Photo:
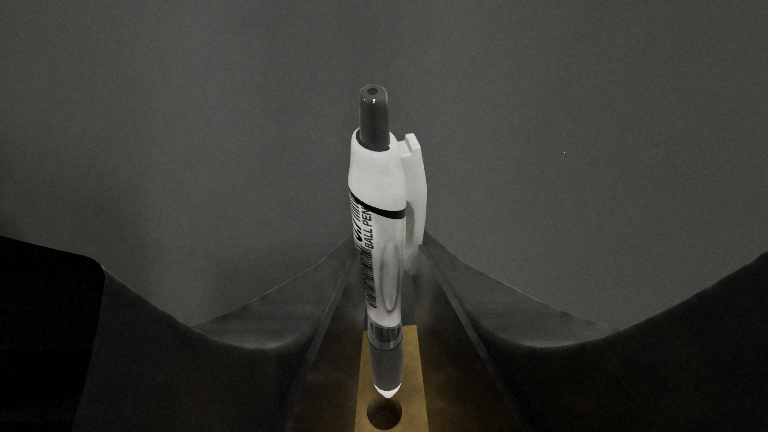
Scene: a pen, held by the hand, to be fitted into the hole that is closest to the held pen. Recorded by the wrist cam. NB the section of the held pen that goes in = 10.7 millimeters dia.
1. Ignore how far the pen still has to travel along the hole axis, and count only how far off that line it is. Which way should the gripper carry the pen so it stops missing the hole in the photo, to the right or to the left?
It should carry it to the left.
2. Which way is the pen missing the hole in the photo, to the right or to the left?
It's missing it to the right.
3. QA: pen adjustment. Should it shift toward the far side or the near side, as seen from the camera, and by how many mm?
Near side, 6.4 mm
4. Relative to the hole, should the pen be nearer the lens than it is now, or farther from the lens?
Nearer
